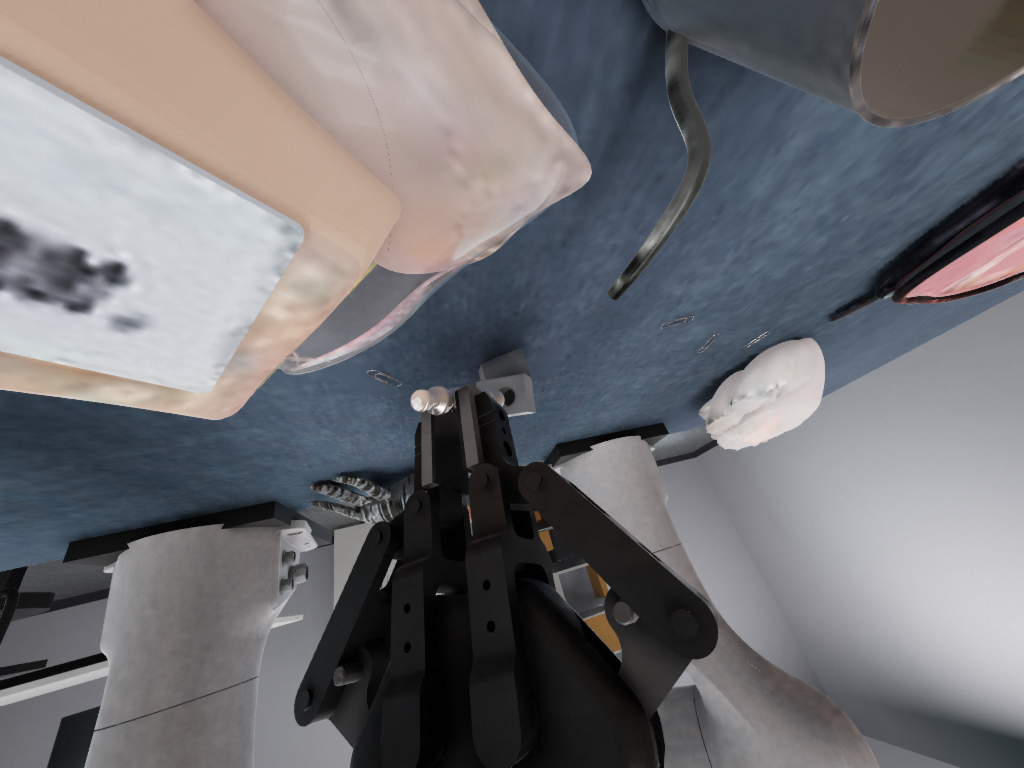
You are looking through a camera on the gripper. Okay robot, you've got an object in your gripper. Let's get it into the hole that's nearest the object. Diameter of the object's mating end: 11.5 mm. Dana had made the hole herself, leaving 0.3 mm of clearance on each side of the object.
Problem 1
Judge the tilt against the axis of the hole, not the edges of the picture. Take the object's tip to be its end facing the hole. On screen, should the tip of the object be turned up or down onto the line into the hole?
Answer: down
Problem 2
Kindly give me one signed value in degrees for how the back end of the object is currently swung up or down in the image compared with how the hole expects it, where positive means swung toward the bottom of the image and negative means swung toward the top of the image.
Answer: +4°
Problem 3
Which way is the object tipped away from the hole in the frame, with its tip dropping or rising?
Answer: rising
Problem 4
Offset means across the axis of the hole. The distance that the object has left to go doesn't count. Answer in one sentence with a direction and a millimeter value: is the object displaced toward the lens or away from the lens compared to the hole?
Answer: It is displaced 1.3 mm away from the lens.
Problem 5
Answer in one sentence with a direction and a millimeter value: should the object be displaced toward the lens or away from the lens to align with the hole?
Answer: It should be displaced 1.3 mm toward the lens.
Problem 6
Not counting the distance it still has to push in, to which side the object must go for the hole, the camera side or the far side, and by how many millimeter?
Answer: To the camera side, 1.3 mm.
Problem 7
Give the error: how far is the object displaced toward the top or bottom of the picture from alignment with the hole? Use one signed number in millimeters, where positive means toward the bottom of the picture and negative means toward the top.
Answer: +3.3 mm
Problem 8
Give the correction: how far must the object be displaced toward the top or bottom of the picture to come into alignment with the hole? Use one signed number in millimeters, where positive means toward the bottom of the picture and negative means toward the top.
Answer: -3.3 mm
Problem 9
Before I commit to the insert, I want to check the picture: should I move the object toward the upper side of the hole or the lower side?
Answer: Move it toward the upper side in the picture.
